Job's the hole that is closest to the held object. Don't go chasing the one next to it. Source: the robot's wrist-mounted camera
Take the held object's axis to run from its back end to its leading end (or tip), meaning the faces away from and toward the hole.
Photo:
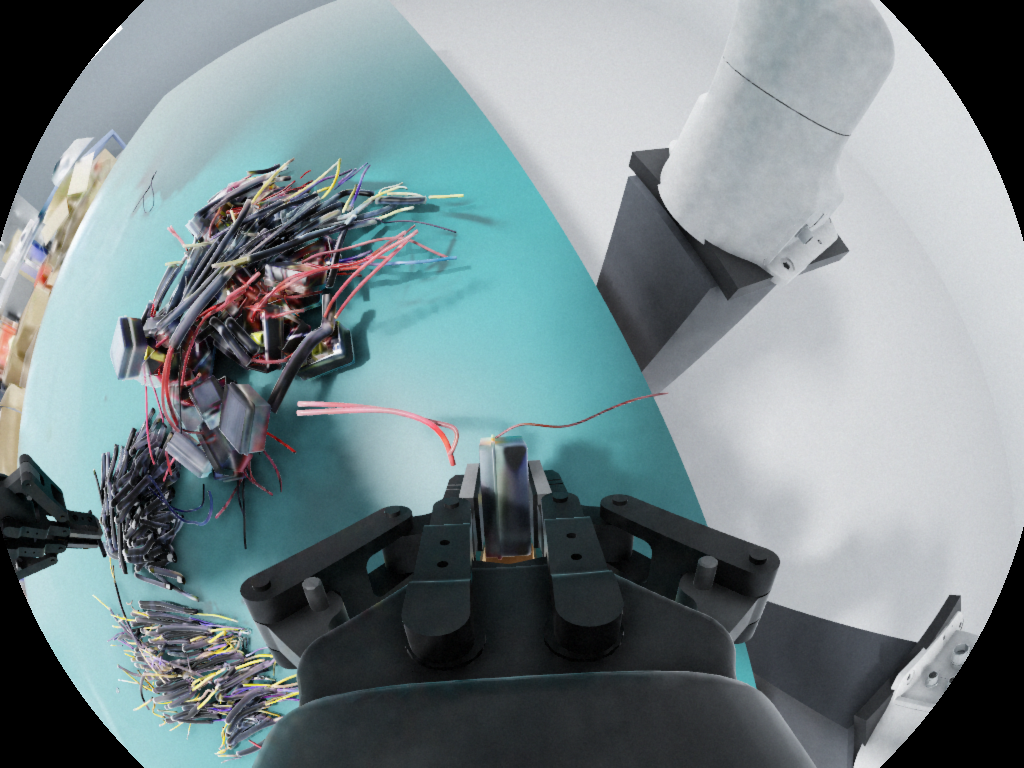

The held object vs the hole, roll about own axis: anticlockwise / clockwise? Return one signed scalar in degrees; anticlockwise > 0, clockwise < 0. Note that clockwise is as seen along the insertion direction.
+3
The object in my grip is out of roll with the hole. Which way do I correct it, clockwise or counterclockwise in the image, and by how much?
Clockwise, by 3°.
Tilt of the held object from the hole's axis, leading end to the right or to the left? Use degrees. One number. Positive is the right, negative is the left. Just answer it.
0
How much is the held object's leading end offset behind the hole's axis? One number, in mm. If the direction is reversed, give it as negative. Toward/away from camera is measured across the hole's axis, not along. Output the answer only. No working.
+5.4
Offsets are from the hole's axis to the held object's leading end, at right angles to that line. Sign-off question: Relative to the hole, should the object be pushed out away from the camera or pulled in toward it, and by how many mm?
In toward the camera, 5.4 mm
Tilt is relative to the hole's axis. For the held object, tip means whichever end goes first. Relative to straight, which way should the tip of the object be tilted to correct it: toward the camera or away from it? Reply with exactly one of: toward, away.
away
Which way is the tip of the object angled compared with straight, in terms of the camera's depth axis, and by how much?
Toward the camera, 2°
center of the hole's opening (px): (508, 561)
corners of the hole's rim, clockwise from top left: (484, 545), (532, 543), (536, 579), (478, 581)
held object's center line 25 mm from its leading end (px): (504, 492)
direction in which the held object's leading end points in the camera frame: [0.05, 1.00, 0.00]
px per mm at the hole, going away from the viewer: 1.2
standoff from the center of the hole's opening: 3.7 mm
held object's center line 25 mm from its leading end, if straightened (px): (504, 493)
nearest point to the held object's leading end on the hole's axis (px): (507, 553)
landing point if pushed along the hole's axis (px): (507, 555)
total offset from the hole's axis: 5.4 mm
